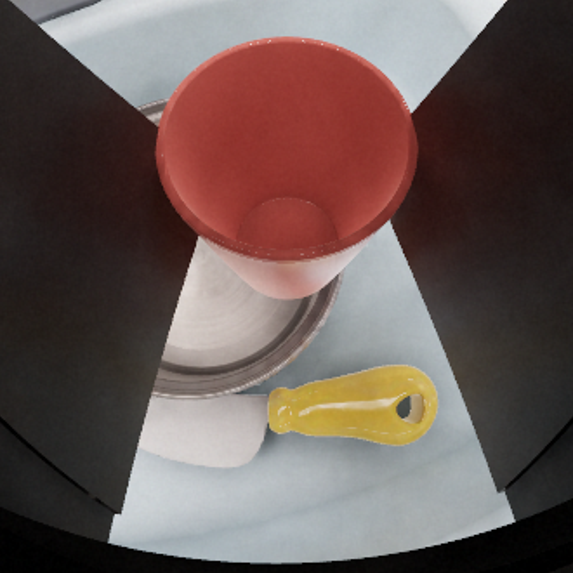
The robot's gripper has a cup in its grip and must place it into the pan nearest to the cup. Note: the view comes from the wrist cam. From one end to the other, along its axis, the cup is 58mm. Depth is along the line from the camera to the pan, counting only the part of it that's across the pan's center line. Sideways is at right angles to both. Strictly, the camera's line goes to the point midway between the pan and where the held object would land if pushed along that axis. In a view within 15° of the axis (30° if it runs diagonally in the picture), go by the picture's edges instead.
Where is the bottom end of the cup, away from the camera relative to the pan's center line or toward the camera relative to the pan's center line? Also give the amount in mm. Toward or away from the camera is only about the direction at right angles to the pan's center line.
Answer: 16 mm toward
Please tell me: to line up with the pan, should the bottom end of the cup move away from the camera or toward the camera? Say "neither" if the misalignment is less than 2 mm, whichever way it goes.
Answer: away
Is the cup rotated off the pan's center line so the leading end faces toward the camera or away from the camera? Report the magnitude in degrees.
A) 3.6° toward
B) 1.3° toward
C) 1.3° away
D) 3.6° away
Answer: A
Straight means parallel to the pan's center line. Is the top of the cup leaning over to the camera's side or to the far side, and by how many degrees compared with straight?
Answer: To the far side, 3.6 degrees.
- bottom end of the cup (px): [287, 245]
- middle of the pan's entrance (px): [182, 233]
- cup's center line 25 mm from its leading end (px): [287, 211]
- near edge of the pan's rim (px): [236, 385]
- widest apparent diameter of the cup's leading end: 110 px
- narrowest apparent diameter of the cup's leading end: 104 px
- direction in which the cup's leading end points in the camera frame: [-0.02, 0.45, 0.89]
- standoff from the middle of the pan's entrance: 7 mm
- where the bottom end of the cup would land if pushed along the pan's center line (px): [286, 251]
